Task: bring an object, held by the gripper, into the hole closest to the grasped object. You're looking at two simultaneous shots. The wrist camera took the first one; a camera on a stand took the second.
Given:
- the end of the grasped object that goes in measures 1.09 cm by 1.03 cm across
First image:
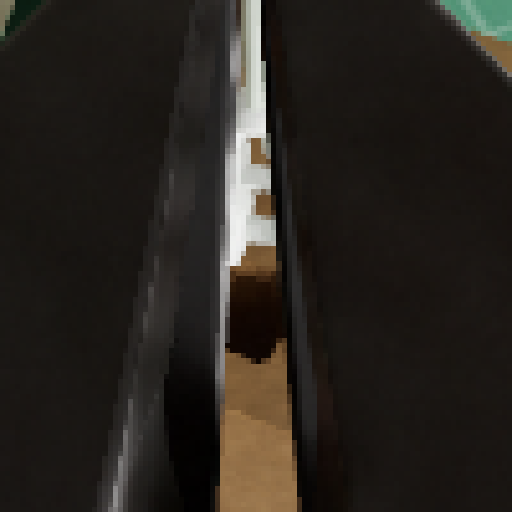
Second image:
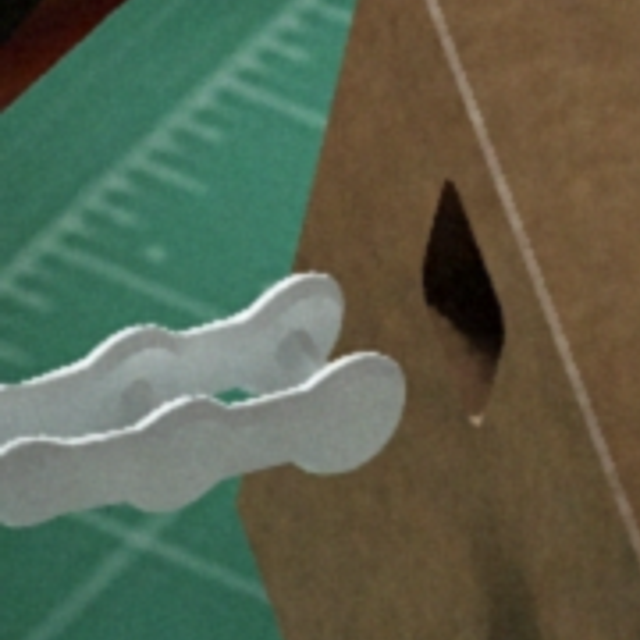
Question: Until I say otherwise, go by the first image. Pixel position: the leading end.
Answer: x=271, y=247
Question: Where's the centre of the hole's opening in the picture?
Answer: x=239, y=304
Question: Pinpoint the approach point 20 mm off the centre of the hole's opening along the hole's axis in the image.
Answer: x=265, y=215
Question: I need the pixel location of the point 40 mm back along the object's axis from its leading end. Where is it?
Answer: x=246, y=66
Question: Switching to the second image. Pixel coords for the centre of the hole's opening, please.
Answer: x=462, y=304
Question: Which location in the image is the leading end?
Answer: x=369, y=363
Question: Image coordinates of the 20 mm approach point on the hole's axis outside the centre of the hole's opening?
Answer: x=167, y=358
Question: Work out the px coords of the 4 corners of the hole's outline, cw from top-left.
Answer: x=447, y=166, x=508, y=327, x=476, y=442, x=417, y=282
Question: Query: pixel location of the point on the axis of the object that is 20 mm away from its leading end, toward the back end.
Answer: x=105, y=424
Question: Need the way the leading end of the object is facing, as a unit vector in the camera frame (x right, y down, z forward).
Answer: [0.79, -0.19, 0.58]
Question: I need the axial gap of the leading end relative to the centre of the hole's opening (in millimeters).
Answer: 5.1 mm
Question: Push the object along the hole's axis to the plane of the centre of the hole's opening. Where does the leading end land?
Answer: x=444, y=349
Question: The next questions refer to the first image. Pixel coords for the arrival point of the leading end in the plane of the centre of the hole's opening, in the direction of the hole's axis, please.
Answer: x=264, y=268
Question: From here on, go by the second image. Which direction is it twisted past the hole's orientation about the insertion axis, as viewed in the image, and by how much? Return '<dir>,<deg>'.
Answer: counterclockwise,11
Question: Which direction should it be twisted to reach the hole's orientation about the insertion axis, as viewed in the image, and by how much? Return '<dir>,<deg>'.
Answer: clockwise,11
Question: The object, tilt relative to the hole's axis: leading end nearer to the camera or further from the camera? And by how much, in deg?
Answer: Further, 14 degrees
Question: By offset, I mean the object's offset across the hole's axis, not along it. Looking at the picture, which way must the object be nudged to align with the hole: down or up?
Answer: Up
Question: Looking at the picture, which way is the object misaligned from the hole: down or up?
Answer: Down
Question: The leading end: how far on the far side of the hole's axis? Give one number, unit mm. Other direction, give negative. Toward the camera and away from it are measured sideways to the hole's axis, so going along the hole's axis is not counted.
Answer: 5.8
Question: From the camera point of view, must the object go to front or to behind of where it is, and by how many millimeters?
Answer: To front, 5.8 mm
